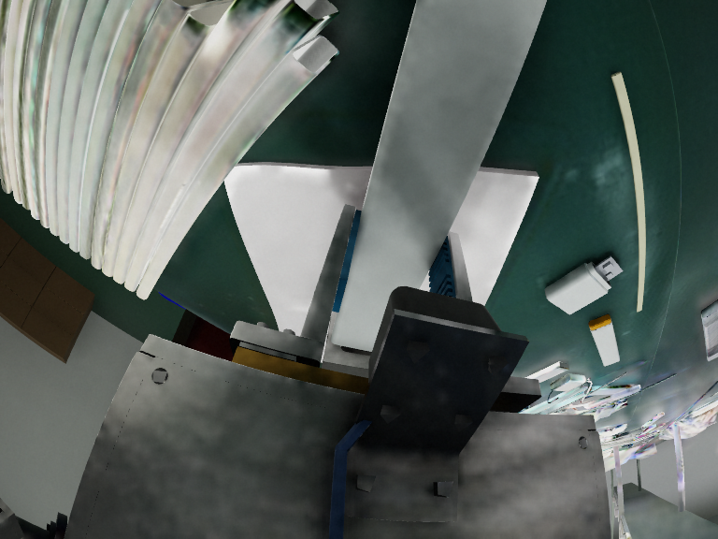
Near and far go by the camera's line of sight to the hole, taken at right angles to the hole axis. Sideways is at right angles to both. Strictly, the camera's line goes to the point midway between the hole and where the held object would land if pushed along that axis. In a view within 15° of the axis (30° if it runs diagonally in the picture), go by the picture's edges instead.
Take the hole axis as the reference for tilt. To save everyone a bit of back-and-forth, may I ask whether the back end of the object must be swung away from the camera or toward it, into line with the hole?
Toward

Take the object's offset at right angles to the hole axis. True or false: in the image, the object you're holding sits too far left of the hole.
True

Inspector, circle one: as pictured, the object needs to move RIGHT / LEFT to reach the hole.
Right
